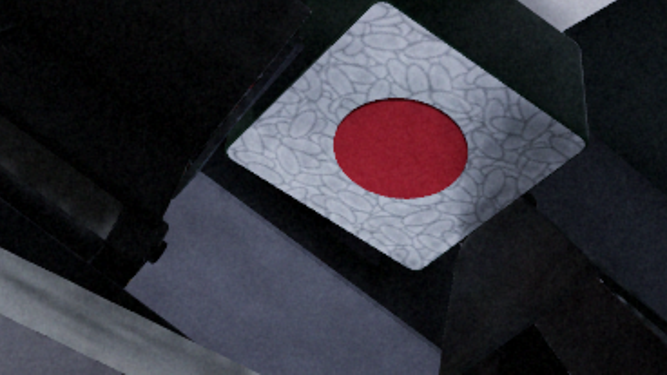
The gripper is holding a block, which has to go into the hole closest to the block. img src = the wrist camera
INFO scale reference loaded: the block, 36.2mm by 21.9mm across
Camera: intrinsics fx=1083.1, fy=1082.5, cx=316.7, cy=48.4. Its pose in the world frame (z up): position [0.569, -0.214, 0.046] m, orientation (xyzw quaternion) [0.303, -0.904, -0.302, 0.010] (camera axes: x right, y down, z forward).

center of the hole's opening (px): [300, 152]
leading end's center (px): [329, 167]
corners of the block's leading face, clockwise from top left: [246, 62], [424, 178], [416, 275], [218, 153]
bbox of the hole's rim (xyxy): [189, 41, 394, 270]
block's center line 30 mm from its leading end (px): [458, 52]
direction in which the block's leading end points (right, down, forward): [-0.59, 0.59, 0.56]
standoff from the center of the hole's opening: 4.7 mm
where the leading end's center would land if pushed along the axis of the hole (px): [310, 182]

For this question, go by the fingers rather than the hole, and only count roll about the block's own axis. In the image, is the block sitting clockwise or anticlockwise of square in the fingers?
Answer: anticlockwise

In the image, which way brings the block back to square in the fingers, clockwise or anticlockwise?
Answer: clockwise

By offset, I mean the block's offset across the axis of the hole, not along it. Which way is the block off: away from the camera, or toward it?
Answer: toward

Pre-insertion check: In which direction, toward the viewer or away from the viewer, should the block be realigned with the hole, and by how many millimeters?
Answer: Away from the viewer, 2.9 mm

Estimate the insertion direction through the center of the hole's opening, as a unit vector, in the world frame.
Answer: [0.11, 0.99, 0.00]

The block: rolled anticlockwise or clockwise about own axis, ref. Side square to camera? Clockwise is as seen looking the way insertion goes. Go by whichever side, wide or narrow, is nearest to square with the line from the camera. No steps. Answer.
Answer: anticlockwise

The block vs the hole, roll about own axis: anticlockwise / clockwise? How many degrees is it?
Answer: anticlockwise, 4°

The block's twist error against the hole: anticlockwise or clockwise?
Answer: The twist error is anticlockwise.

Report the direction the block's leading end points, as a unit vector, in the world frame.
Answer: [0.05, 1.00, -0.04]

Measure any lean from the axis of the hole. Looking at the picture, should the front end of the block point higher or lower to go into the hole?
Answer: higher

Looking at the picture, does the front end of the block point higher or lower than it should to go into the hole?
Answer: lower

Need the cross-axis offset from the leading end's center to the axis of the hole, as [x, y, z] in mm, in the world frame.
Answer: [3.1, -0.3, -4.5]

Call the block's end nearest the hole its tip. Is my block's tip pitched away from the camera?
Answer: Yes.

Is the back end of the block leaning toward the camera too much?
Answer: Yes

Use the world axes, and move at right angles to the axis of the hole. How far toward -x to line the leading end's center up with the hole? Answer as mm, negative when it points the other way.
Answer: -3.1
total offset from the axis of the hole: 5.4 mm
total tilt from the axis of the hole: 4°
